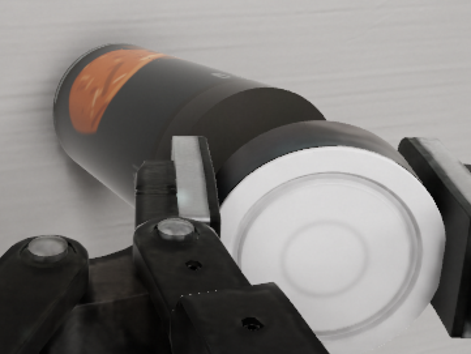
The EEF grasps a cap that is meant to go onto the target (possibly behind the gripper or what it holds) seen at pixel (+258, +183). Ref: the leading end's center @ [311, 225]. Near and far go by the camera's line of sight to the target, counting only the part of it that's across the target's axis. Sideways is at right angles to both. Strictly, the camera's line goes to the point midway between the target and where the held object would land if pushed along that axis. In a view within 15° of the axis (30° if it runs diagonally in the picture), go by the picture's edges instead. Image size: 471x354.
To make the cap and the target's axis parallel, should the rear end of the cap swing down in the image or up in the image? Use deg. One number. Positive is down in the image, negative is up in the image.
-18

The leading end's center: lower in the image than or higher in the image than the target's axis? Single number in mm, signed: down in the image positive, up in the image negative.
2.2

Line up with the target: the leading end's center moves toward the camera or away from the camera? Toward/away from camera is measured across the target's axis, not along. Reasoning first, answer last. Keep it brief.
Leading end at [311, 225], target at [258, 183]
Gap along the axis ≈ 24.1 mm
Pushed straight on, it lands at [247, 189]
Its miss has a component of 6.5 px toward the camera
Scale that way ≈ 4.06 px/mm
Offset = 6.5 / 4.06 = 1.6 mm
Answer: away

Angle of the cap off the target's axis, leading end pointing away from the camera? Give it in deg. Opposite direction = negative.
15
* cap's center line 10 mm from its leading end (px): [321, 252]
